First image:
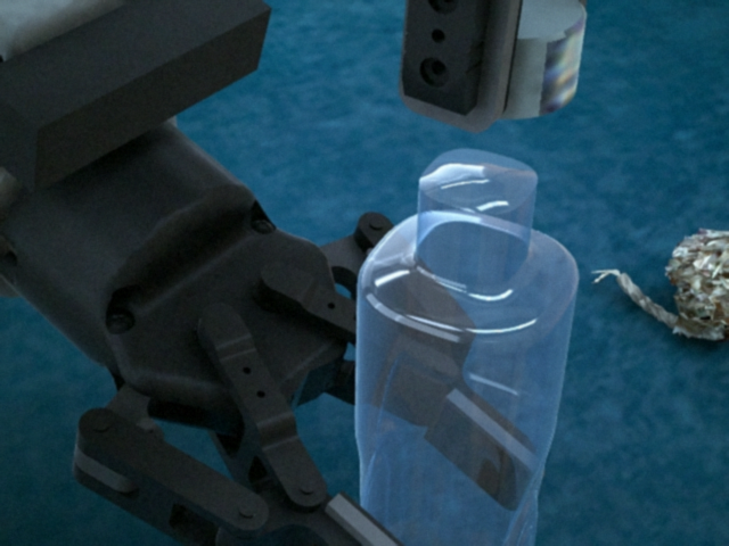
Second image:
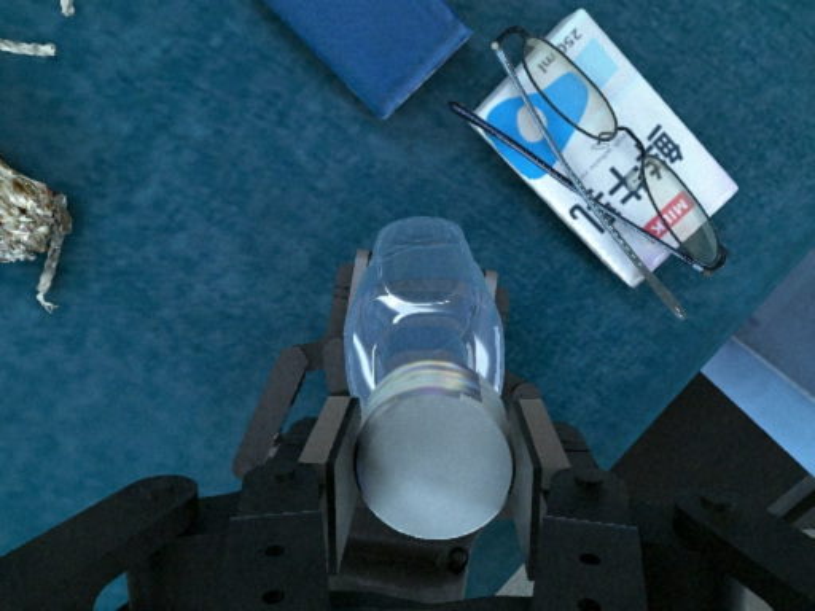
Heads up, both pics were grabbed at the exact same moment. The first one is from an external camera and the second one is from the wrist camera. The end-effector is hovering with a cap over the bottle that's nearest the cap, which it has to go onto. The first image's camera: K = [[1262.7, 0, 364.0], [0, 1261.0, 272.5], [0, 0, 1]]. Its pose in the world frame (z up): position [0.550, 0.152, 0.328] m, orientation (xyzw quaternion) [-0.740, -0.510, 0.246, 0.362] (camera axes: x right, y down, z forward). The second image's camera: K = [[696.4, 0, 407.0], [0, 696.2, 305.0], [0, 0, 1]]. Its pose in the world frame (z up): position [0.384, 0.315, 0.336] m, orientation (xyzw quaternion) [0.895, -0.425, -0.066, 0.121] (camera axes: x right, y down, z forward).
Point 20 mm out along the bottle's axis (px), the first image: (483, 106)
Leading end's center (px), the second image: (434, 429)
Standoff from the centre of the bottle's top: 28 mm
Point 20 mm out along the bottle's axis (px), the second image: (426, 428)
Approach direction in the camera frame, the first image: [-0.01, 0.79, 0.62]
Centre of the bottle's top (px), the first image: (478, 179)
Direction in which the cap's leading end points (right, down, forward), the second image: [0.04, -0.27, 0.96]
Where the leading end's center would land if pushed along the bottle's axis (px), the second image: (432, 382)

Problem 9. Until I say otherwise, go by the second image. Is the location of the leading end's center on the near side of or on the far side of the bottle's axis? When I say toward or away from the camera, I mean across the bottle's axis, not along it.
Near side

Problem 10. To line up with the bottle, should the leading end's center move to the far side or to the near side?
Far side

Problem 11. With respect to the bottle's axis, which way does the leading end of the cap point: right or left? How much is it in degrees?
1 deg right

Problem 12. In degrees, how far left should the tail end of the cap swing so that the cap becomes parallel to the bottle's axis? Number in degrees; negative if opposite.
-1
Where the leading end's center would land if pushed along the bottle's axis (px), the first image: (489, 187)
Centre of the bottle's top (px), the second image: (425, 395)
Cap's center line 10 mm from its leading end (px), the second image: (434, 450)
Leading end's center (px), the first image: (497, 81)
